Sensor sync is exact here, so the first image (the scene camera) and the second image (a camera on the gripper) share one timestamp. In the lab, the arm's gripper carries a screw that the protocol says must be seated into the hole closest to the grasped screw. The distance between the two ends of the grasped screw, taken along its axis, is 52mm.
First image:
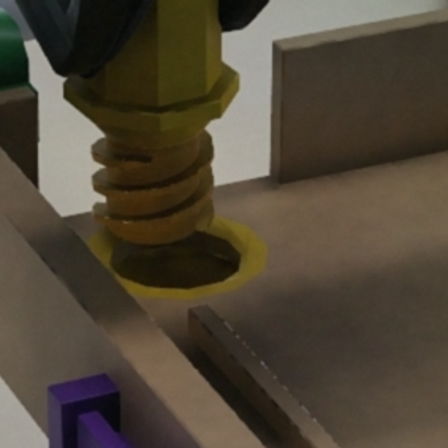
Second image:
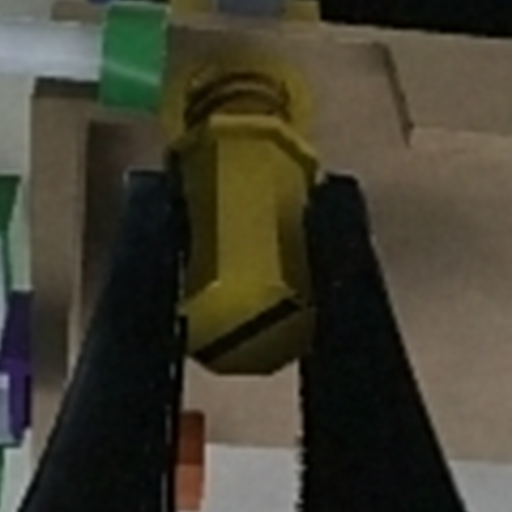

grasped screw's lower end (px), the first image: (153, 223)
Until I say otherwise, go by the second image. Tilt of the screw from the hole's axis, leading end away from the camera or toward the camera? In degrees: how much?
away, 1°
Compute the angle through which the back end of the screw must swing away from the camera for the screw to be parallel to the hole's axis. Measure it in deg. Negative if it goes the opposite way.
1
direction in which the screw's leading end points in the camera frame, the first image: [0.02, 0.88, 0.48]
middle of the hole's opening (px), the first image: (175, 253)
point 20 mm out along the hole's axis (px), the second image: (240, 188)
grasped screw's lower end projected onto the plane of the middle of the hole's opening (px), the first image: (153, 236)
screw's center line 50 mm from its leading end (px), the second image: (245, 318)
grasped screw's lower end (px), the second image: (236, 93)
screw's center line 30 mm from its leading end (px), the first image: (151, 40)
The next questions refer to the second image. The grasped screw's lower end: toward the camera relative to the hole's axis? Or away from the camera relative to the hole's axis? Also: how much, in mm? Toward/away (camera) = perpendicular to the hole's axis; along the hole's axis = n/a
toward, 6.3 mm
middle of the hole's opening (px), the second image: (236, 113)
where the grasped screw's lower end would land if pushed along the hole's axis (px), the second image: (236, 85)
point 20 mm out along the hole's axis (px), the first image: (175, 133)
